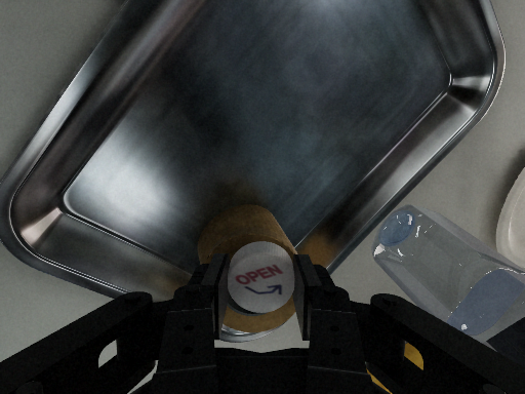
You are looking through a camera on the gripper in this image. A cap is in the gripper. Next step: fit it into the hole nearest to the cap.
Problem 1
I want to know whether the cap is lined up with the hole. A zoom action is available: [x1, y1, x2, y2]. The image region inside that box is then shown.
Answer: [170, 170, 350, 350]
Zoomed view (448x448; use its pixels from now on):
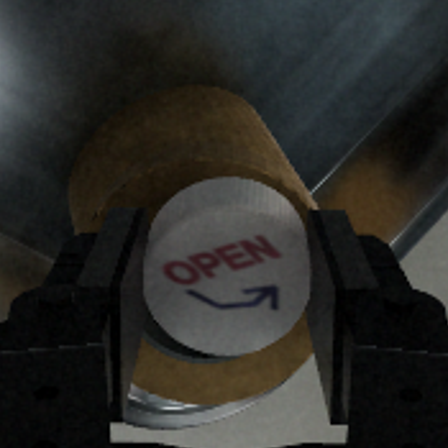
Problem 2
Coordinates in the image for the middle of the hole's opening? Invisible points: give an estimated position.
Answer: [205, 285]
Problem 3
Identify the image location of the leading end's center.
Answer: [227, 250]
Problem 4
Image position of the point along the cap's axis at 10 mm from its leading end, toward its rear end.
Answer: [226, 276]
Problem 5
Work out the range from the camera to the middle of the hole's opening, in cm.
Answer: 18.1 cm
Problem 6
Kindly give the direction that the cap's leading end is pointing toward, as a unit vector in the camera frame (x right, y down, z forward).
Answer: [0.01, -0.25, 0.97]
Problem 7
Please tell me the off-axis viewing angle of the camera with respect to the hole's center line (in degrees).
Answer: 25
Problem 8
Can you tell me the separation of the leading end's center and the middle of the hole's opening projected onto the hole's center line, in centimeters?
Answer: 1.28
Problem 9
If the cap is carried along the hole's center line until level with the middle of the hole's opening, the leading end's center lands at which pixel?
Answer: [226, 227]
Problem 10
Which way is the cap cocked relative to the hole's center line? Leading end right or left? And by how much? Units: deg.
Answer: 1° right
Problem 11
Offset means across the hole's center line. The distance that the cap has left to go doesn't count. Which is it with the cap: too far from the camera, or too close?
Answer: Too close to the camera, 13.3 mm.
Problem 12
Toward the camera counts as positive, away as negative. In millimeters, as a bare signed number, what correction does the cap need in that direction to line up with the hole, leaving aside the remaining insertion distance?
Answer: -13.3
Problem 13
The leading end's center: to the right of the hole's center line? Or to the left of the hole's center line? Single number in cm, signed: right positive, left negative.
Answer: 0.43
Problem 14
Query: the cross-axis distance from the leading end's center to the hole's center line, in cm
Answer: 1.40
